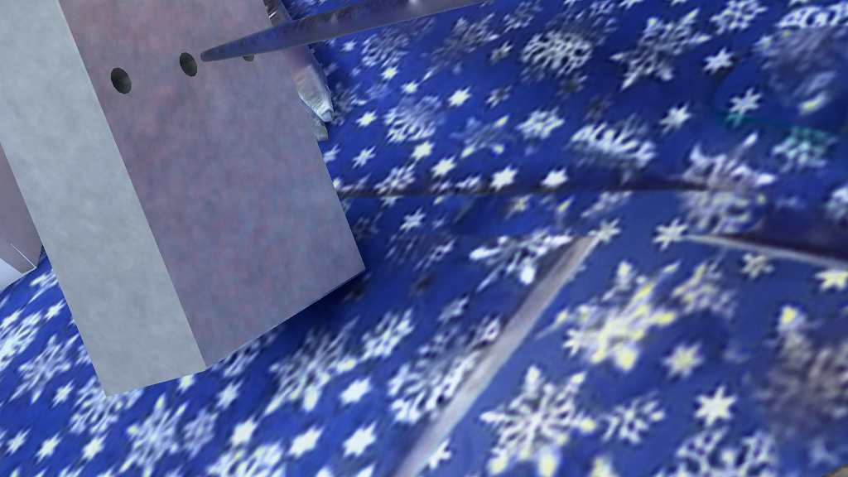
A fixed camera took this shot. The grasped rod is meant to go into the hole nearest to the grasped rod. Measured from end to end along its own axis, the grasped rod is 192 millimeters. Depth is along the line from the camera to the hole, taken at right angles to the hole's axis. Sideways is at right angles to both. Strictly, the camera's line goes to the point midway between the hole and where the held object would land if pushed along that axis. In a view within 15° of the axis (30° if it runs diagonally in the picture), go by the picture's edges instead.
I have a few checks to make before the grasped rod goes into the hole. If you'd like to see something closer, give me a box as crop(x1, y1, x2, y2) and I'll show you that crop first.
crop(130, 0, 350, 220)
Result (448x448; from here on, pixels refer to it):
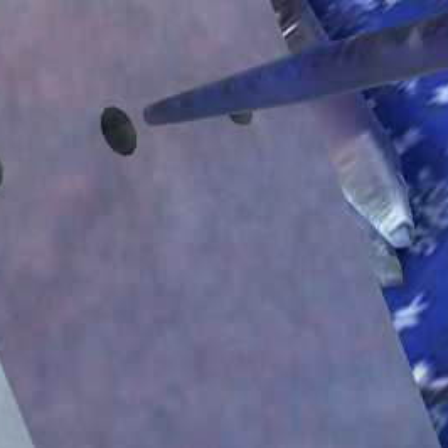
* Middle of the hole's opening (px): (118, 131)
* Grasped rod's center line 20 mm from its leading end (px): (252, 89)
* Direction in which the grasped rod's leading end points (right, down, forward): [-0.63, 0.01, 0.77]
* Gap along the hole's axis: 4 mm
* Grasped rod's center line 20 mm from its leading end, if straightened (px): (303, 47)
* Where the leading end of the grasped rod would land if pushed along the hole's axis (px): (117, 129)

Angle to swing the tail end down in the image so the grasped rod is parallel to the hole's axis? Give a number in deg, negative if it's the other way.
-5

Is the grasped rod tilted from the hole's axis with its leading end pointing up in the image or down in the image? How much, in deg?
5 deg up

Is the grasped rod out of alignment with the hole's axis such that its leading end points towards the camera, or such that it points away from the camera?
Away

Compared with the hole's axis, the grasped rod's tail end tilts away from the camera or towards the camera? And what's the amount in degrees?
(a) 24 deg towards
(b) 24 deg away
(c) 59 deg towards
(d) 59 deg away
a
